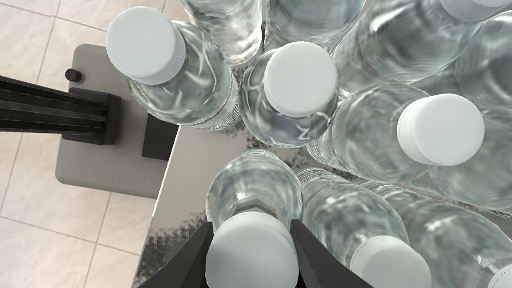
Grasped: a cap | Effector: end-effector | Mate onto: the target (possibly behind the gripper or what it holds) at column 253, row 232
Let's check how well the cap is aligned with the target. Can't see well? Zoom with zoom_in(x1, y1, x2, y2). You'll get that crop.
zoom_in(170, 148, 310, 288)
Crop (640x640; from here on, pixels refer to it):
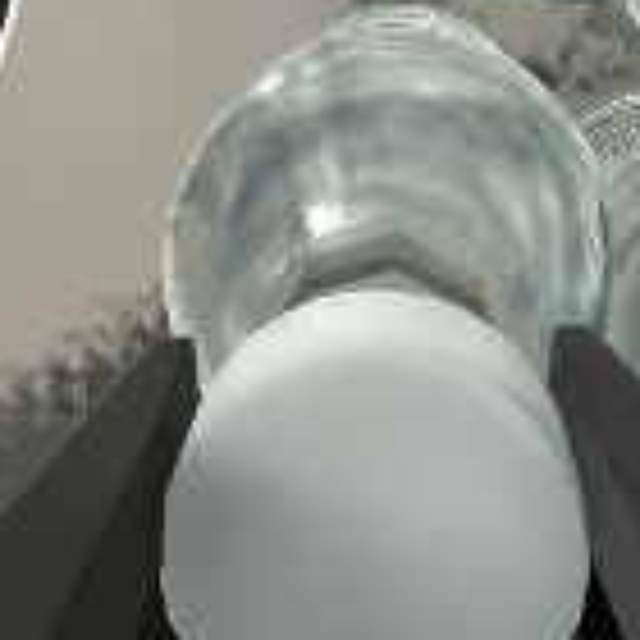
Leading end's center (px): (378, 479)
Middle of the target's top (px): (381, 385)
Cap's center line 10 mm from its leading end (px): (374, 535)
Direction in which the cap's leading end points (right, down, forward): [0.01, -0.04, 1.00]
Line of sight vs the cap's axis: 21 degrees
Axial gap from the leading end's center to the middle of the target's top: 19.3 mm
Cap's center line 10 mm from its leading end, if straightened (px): (374, 530)
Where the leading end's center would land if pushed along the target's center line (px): (383, 403)

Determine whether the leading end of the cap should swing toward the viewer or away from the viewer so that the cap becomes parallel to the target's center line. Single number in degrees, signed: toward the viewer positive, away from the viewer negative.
-2

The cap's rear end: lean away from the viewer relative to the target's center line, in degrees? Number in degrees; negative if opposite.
2

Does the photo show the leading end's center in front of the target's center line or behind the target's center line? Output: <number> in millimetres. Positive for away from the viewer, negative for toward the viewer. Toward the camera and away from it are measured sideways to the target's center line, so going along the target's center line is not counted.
1.5

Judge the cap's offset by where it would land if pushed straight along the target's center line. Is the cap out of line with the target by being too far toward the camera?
No
